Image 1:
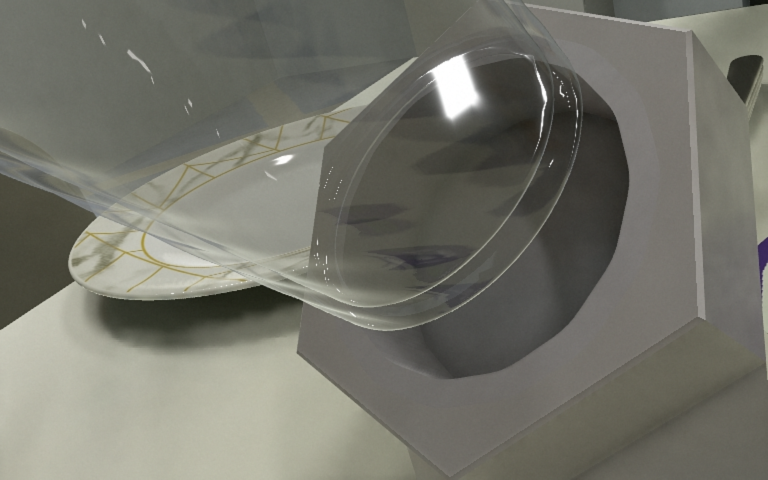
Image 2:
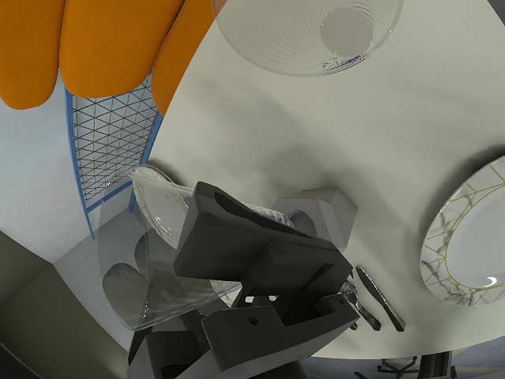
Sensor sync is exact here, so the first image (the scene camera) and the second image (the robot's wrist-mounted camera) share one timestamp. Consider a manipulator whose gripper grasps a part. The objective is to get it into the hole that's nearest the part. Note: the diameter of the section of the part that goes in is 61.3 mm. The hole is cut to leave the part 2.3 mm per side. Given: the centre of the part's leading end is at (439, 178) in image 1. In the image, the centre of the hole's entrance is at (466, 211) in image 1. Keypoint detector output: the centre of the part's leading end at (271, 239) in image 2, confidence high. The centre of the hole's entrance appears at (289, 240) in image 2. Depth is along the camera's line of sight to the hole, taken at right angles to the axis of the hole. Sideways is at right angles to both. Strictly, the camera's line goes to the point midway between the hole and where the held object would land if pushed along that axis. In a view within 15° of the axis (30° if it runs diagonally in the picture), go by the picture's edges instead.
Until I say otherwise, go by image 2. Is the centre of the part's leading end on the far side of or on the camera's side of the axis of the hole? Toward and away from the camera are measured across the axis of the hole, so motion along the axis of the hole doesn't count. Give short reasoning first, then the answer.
Image 2: leading end at (271, 239), hole at (289, 240)
Image 1: leading end at (439, 178), hole at (466, 211)
Let g be the gap along the axis, d the offset away from image 2's camera, and s the offset downward in image 2
s ≈ 1.0 mm
In image 2 it looks 17.7 mm out along the axis: 0.6 g + 0.8 d = 17.7
In image 1 it looks 6.9 mm out along the axis: 0.66 g - 0.74 d + 0.13 s = 6.9
Solving: g = 19.0 mm, d = 7.8 mm
So: far side

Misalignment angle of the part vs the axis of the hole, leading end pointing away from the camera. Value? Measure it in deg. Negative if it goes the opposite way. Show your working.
If it were straight, the part would be seen about 41° from end-on
It's seen about 32° from end-on
Its rear end leans 41 - 32 = 9° towards the camera, so its leading end points away from the camera
So: 9

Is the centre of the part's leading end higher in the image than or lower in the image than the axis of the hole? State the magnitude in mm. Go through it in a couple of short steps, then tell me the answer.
Leading end at (271, 239), hole at (289, 240)
Gap along the axis ≈ 19.1 mm
Pushed straight in, it lands at (283, 240)
Its miss has a component of 1.0 px down in the image
Scale that way ≈ 0.95 px/mm
Offset = 1.0 / 0.95 = 1.1 mm
So: 1.1 mm lower

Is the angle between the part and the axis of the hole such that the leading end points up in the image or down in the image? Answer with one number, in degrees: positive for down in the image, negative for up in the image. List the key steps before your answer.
Leading end at (271, 239)
50 mm back along its center line: (238, 243)
If it were straight, that would be at (231, 234)
The difference has a component of 7.3 px down in the image
At about 1.21 px/mm, that's 7.3 / 1.21 = 6.0 mm
Its rear end leans asin(6.0 / 50) = 7° that way, so its leading end points up in the image
So: -7

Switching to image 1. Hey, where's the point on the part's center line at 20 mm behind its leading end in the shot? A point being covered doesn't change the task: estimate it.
(356, 113)

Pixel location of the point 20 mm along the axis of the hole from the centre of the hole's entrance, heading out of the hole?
(402, 172)

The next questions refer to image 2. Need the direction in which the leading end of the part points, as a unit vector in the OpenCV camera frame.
[0.60, 0.12, 0.79]

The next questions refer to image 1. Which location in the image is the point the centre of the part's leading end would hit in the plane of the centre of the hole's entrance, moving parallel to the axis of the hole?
(499, 216)
